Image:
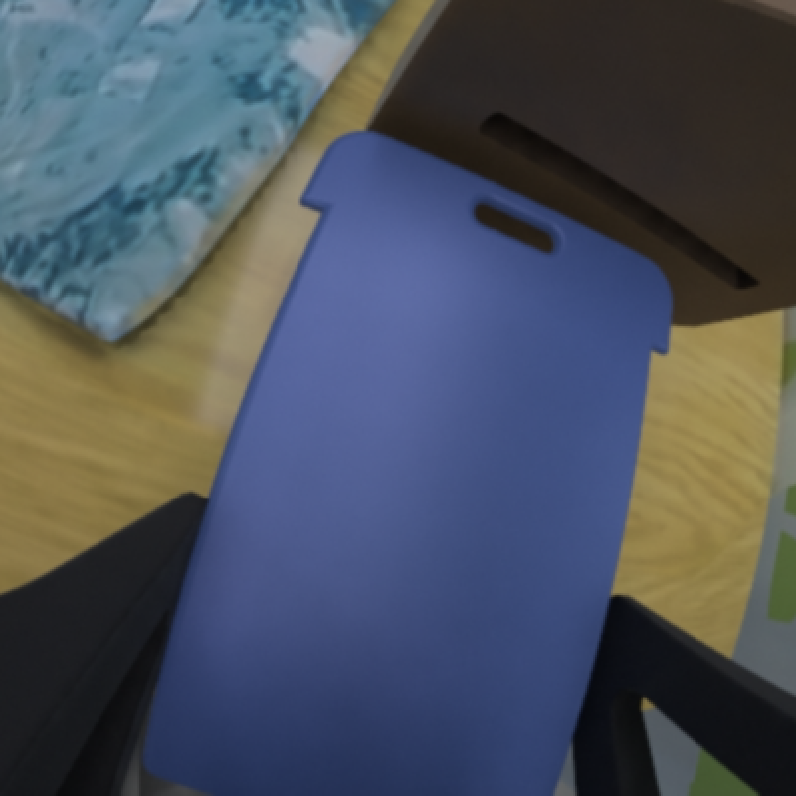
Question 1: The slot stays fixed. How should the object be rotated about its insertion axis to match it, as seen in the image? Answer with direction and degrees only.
clockwise 8 degrees
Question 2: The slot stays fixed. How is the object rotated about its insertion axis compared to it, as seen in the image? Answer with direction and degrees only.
counterclockwise 8 degrees
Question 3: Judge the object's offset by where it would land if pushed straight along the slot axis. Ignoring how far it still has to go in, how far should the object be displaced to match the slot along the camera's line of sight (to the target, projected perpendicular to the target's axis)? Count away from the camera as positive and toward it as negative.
+8.1 mm
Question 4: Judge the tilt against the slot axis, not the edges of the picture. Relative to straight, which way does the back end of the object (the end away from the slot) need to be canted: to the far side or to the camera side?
Far side
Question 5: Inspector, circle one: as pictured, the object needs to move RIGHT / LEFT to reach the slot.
Right
